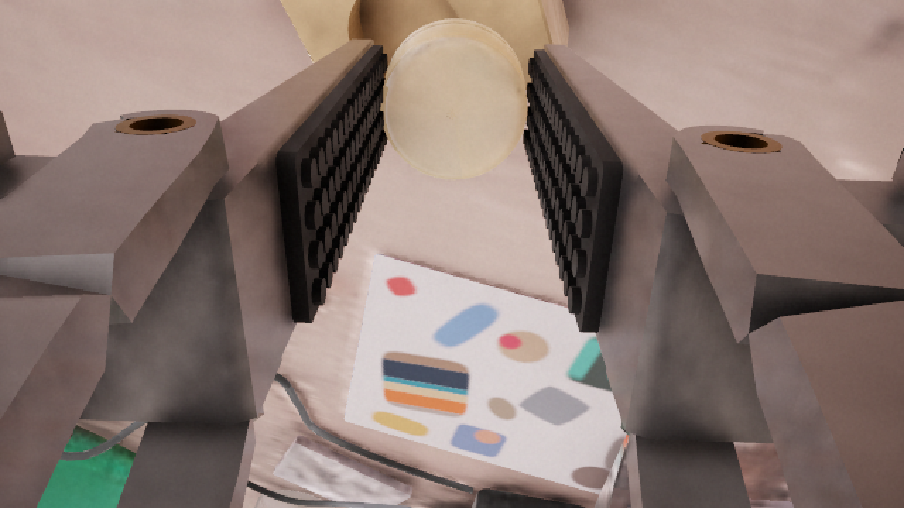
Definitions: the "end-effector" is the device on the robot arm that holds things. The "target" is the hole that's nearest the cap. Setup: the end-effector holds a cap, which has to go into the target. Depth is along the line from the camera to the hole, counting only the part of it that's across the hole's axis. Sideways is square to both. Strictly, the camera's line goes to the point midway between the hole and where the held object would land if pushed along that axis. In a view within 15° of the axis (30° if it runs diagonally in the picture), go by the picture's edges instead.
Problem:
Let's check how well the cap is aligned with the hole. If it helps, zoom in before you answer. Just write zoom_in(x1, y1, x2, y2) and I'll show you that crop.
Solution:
zoom_in(300, 0, 700, 400)
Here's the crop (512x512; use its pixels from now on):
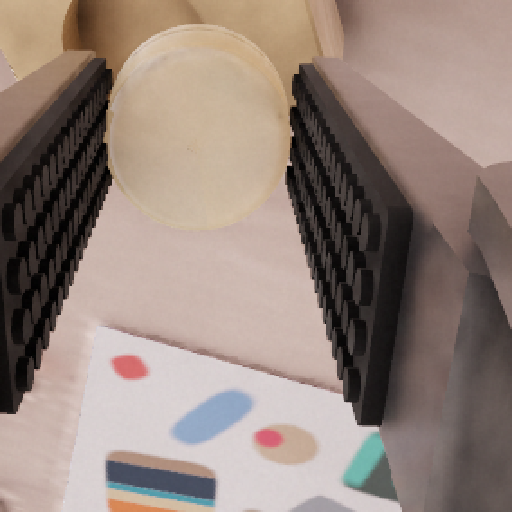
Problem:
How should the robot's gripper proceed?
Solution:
Tilt the cap's rear end 3° to the left and 17° further from the camera, pivoting on its leading end. Move the cap 15.3 mm to the left and 10.6 mm further from the camera. Then guide it straight in.
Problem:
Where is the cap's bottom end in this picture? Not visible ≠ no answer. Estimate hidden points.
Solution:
(198, 115)
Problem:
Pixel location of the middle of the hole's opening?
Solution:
(135, 50)
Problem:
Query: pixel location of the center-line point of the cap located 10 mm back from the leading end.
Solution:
(197, 133)
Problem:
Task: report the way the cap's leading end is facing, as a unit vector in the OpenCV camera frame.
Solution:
[0.02, -0.50, 0.87]
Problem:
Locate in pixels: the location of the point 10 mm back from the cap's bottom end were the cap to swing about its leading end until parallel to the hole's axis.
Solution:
(187, 146)
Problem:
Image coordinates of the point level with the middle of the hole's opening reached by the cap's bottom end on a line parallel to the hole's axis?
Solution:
(225, 40)
